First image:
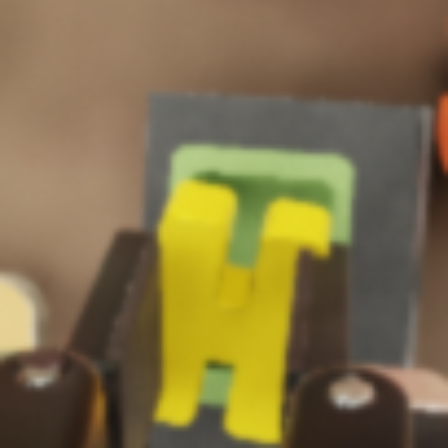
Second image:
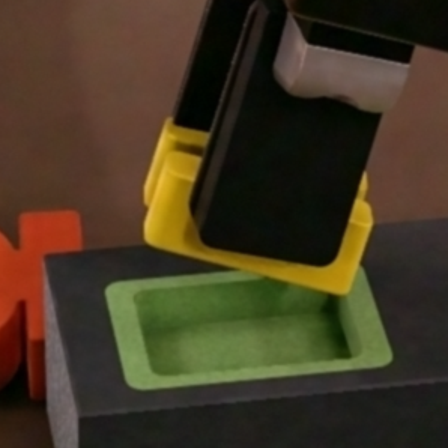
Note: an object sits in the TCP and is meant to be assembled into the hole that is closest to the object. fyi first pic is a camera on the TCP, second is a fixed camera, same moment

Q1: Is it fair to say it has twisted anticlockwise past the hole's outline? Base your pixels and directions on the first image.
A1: No
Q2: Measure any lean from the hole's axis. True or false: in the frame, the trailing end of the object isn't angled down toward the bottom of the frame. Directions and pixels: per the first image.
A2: False
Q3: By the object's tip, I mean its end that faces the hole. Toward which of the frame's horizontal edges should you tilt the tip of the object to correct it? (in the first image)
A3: Toward the bottom edge
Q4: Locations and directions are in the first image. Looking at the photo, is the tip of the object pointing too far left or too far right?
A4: It's pointing too far left.
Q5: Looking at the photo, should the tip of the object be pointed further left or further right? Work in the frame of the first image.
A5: It should be pointed further right.
